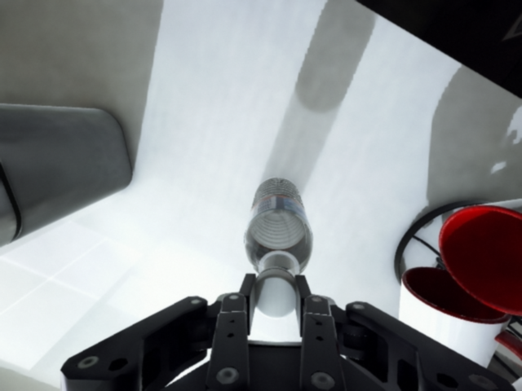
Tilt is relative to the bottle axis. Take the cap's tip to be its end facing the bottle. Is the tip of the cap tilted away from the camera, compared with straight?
Yes

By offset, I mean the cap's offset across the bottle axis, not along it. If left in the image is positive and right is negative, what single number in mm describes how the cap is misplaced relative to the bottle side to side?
+2.5 mm
